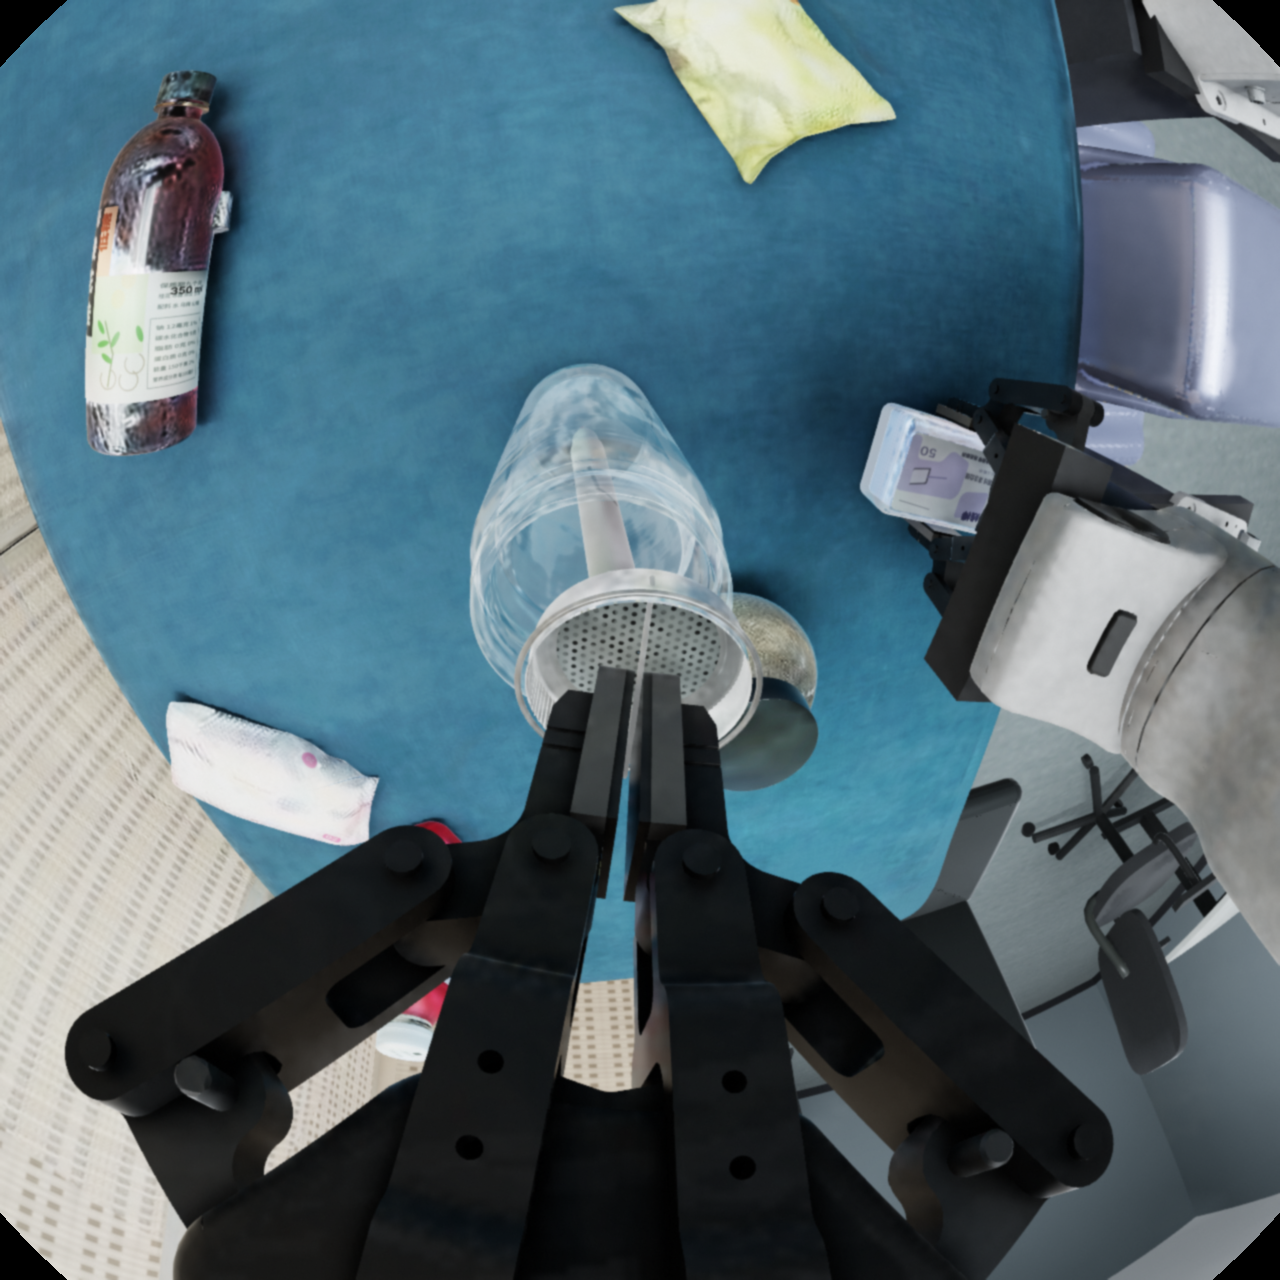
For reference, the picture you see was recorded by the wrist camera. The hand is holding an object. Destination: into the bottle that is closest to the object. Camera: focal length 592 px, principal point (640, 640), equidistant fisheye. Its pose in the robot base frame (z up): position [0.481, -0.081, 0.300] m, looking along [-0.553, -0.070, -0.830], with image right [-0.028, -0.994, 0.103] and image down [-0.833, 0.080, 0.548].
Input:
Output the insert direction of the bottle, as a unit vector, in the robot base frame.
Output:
[0.00, 0.00, -1.00]
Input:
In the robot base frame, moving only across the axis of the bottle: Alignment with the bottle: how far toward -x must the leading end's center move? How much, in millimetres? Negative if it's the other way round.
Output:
-7
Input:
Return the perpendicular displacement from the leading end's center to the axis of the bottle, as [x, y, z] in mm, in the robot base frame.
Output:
[6.8, 7.1, 0.0]
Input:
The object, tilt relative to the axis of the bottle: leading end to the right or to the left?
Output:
Right
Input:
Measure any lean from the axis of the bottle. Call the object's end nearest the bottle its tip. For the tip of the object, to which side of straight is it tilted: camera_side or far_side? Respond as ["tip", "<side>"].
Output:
["tip", "camera_side"]
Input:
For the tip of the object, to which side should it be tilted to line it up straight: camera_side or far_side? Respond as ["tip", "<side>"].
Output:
["tip", "far_side"]
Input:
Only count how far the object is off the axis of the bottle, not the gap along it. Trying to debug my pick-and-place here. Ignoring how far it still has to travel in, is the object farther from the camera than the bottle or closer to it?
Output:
Farther
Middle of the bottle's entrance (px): (603, 615)
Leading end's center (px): (638, 651)
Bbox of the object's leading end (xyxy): [539, 566, 737, 719]
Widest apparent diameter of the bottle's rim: 240 px
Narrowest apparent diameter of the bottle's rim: 205 px
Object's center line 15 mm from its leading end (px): (638, 699)
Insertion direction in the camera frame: [-0.10, -0.55, 0.83]
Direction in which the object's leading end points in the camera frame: [-0.01, -0.63, 0.77]
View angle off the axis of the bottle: 31.0 degrees
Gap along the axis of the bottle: 5 mm
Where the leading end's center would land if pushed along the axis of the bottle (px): (636, 638)
